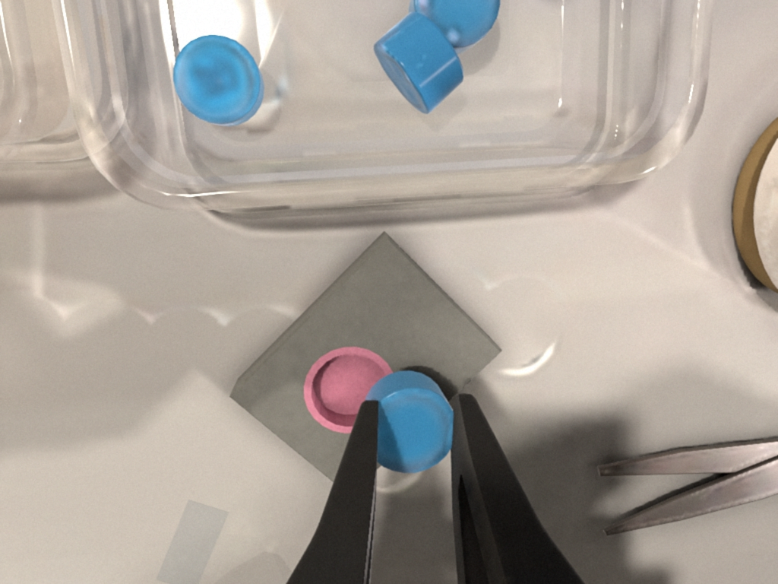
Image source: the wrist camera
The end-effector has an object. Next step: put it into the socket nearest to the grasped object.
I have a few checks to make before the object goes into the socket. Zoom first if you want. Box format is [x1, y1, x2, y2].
[270, 260, 530, 520]
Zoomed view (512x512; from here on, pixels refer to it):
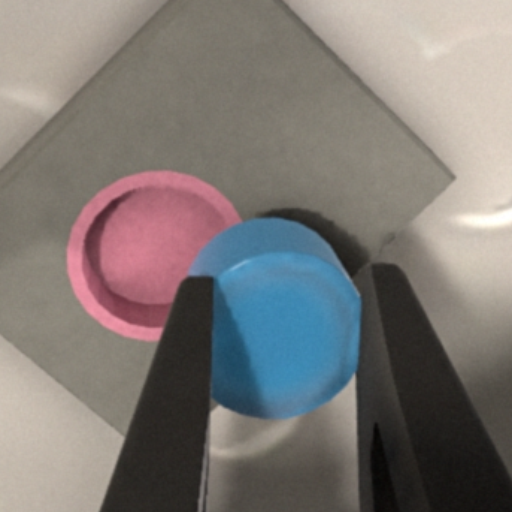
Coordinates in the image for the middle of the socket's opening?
(158, 257)
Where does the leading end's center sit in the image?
(263, 292)
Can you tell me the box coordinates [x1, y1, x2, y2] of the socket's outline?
[81, 184, 234, 328]
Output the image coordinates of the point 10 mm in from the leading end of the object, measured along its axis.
(276, 332)
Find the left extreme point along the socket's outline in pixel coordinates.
(82, 271)
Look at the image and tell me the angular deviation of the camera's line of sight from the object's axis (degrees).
26°
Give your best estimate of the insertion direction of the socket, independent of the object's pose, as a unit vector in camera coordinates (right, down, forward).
[-0.10, -0.22, 0.97]
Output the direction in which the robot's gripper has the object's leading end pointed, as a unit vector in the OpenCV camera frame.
[-0.11, -0.21, 0.97]
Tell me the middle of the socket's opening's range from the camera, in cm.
13.7 cm
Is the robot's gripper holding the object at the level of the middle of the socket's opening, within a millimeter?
No
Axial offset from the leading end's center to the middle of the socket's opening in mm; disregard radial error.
15 mm
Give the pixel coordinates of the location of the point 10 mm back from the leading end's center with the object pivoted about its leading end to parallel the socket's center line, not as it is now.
(275, 333)
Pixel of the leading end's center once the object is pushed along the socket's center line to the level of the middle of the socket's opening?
(249, 242)
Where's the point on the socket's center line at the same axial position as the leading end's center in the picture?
(161, 310)
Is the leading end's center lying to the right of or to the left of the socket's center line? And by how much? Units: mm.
Right, 12 mm
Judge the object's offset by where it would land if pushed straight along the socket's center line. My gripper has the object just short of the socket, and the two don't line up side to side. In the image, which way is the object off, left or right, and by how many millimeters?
Right, 12 mm
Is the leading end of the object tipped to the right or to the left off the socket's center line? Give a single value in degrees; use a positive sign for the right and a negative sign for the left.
-1
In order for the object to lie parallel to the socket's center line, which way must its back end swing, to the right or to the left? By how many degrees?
Left, 1°
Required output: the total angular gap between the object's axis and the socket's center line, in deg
1°
